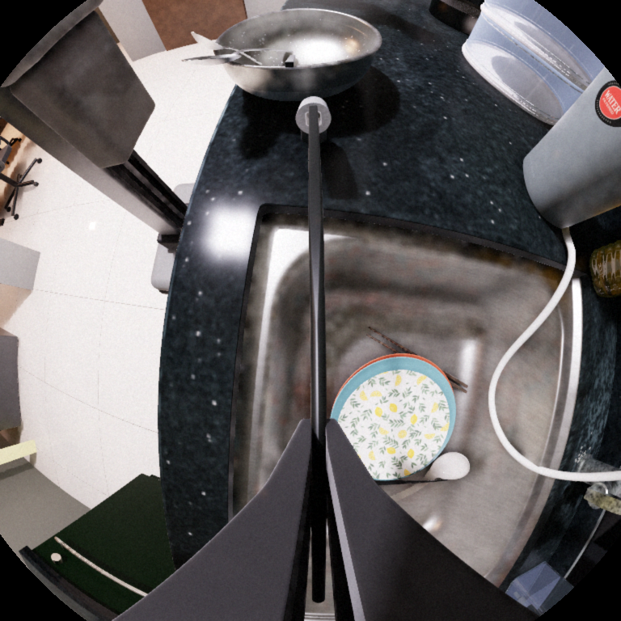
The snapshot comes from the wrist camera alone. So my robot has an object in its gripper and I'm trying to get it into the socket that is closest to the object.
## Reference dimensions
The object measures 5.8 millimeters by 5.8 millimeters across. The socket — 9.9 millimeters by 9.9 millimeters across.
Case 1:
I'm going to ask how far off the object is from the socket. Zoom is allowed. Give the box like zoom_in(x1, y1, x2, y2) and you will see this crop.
zoom_in(280, 50, 380, 150)
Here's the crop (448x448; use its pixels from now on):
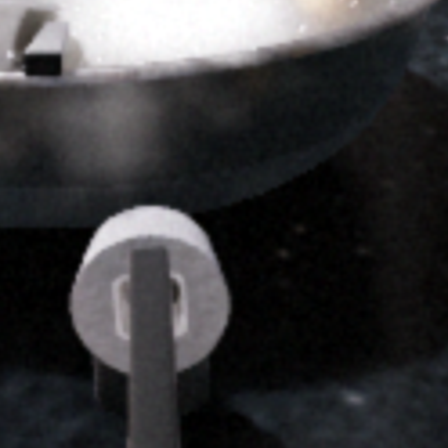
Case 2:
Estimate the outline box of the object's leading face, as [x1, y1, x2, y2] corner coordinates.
[128, 244, 171, 279]
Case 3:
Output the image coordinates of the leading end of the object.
[150, 262]
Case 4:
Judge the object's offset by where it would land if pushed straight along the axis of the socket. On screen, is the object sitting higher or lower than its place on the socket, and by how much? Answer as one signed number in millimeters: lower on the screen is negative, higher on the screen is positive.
+9.5 mm
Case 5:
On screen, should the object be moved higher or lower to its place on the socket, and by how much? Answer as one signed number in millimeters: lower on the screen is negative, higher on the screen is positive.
-9.5 mm
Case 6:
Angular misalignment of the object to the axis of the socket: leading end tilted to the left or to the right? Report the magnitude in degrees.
1° left
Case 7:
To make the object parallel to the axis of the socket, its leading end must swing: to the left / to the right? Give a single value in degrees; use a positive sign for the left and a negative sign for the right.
-1
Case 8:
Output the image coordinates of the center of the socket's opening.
[150, 306]
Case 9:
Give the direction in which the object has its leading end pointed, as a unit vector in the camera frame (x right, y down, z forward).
[0.00, -0.92, 0.39]
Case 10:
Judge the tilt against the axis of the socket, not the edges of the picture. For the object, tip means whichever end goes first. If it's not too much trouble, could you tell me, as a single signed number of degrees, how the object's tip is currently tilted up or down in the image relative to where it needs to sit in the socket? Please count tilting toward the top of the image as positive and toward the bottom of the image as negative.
+16°
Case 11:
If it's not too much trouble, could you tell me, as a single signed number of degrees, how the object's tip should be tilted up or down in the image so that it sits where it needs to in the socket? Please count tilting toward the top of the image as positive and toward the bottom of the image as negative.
-16°
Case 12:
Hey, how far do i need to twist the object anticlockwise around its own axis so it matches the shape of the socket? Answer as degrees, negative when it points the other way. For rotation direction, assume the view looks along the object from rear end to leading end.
-1
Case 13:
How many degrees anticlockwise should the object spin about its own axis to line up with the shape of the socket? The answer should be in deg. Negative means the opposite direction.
-1
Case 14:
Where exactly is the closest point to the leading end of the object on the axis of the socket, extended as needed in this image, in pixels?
[150, 319]
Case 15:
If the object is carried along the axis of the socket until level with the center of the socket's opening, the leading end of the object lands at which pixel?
[150, 252]
